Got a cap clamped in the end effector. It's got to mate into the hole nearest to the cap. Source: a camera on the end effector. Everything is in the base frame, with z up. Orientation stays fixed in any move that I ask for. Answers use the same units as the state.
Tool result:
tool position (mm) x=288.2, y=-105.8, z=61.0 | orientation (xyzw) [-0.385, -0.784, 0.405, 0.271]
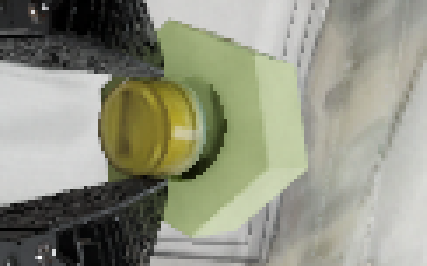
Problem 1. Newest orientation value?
[-0.385, -0.784, 0.405, 0.271]
